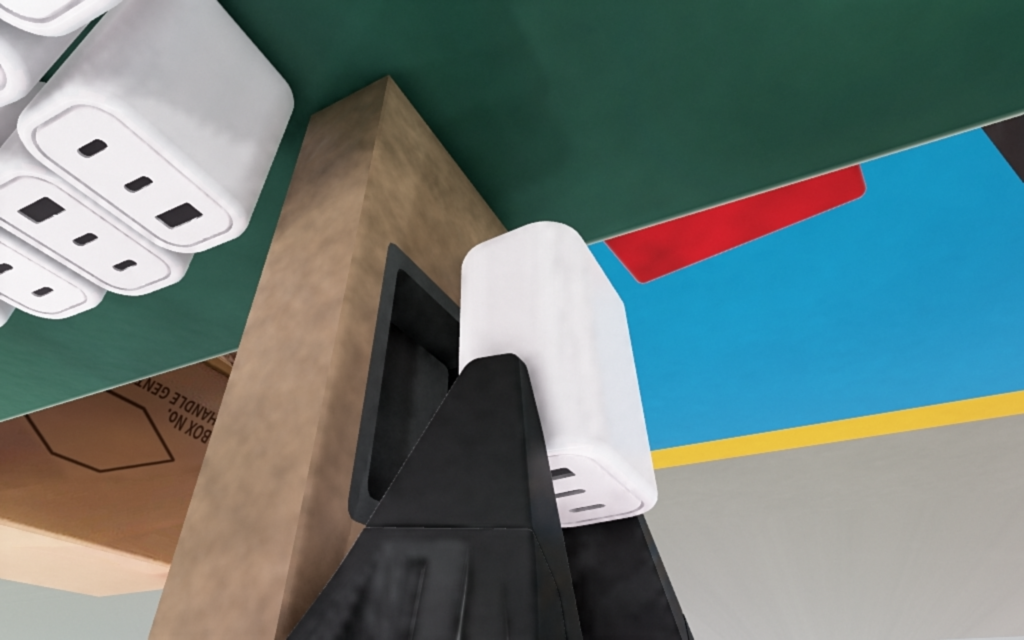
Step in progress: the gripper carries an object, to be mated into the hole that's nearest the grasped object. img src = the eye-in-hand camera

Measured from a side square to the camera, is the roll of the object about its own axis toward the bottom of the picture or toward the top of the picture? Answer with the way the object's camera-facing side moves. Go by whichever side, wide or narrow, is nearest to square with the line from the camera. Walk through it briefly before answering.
Across its leading end, its midline runs from (494, 305) to (498, 508)
Square to the camera, that would run from (466, 288) to (527, 507)
So it's rolled about 31° toward the top of the picture
Answer: up
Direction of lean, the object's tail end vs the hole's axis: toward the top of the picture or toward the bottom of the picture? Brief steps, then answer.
Leading end at (496, 395)
20 mm back along its center line: (576, 372)
If it were straight, that would be at (577, 375)
The difference has a component of 3.2 px toward the top of the picture
At about 4.67 px/mm, that's 3.2 / 4.67 = 0.7 mm
Its tail end leans asin(0.7 / 20) = 2° that way, so its leading end points toward the bottom of the picture
Answer: up
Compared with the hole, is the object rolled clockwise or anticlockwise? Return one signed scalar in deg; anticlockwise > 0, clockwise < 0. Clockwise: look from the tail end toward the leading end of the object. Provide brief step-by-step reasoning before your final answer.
Across its leading end, its midline runs from (494, 305) to (498, 508)
Matched to the hole, that would run from (494, 305) to (498, 508)
So it's rolled about 0°
Answer: 0
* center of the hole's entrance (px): (445, 409)
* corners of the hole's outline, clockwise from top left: (398, 265), (494, 356), (491, 549), (365, 495)
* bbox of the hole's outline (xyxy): [365, 265, 494, 549]
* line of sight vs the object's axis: 65 degrees
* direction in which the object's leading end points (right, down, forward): [-0.88, 0.30, 0.37]
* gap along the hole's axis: 15.2 mm
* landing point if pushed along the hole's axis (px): (440, 408)
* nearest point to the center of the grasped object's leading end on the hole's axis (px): (500, 396)
